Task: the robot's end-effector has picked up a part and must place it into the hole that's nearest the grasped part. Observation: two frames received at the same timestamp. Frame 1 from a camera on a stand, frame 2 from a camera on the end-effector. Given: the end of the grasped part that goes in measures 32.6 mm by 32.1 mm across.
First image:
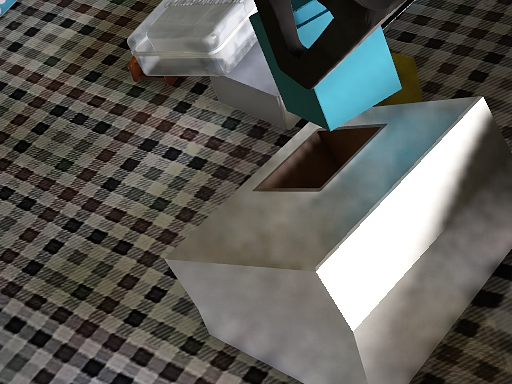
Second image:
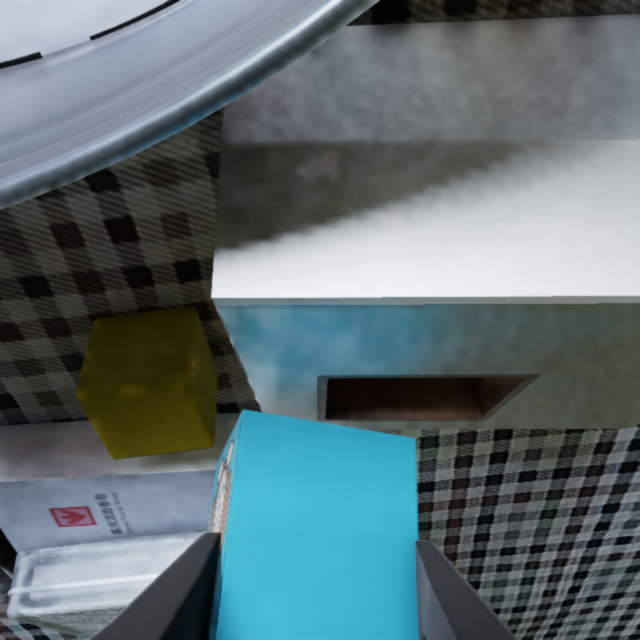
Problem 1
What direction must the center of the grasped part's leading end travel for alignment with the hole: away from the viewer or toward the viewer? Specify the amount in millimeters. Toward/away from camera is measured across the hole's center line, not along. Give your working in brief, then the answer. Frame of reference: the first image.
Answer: The first image: leading end at (343, 100), hole at (318, 157)
The second image: leading end at (308, 450), hole at (413, 401)
Let g be the gap along the axis, d the offset away from the first image's camera, and s the offset to the right in the first image
s ≈ 17.7 mm
In the first image it looks 13.4 mm out along the axis: 0.93 g + 0.36 d - 0.01 s = 13.4
In the second image it looks -20.8 mm across the axis (right is positive): -0.69 d - 0.72 s = -20.8
Solving: g = 10.1 mm, d = 11.7 mm
So: 11.7 mm toward
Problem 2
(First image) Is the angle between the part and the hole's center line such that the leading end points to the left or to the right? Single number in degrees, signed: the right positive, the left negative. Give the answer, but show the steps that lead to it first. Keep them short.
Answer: Leading end at (343, 100)
30 mm back along its center line: (317, 25)
If it were straight, that would be at (303, 29)
The difference has a component of 13.3 px to the right
At about 2.9 px/mm, that's 13.3 / 2.9 = 4.6 mm
Its back end leans asin(4.6 / 30) = 9° that way, so its leading end points to the left
So: -9
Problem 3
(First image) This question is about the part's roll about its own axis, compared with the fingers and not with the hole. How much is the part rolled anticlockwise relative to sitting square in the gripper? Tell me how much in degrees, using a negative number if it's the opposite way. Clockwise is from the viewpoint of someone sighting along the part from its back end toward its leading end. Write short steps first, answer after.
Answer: Across its leading end, its midline runs from (307, 121) to (378, 78)
Square in the fingers, that would run from (314, 123) to (371, 77)
So it's rolled about 15° clockwise
So: -15
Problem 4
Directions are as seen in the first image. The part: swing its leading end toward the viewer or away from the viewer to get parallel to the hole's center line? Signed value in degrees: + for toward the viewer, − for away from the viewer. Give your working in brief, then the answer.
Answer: If it were straight, the part would be seen about 71° from end-on
It's seen about 65° from end-on
Its back end leans 71 - 65 = 6° toward the viewer, so its leading end points away from the viewer
So: 6
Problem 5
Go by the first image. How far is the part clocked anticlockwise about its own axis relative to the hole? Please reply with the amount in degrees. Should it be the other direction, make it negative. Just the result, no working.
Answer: -15
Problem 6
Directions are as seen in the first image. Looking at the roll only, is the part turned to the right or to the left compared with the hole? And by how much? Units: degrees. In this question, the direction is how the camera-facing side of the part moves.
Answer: 15° left
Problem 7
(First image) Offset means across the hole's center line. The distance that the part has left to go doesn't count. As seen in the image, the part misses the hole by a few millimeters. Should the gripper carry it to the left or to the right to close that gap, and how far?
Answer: To the left, 17.7 mm
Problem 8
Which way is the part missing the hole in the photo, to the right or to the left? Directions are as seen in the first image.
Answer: It's missing it to the right.
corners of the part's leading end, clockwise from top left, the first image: (285, 112), (354, 70), (404, 87), (330, 132)
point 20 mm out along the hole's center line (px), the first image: (291, 111)
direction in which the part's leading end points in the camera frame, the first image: [0.34, 0.82, 0.46]
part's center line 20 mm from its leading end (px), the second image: (300, 557)
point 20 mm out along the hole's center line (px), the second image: (419, 503)
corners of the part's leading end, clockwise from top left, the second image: (240, 408), (417, 436), (361, 483), (217, 463)
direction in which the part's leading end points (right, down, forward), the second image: [0.06, -0.86, 0.51]
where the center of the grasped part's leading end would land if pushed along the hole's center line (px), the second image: (309, 400)
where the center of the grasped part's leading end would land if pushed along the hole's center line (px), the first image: (356, 123)
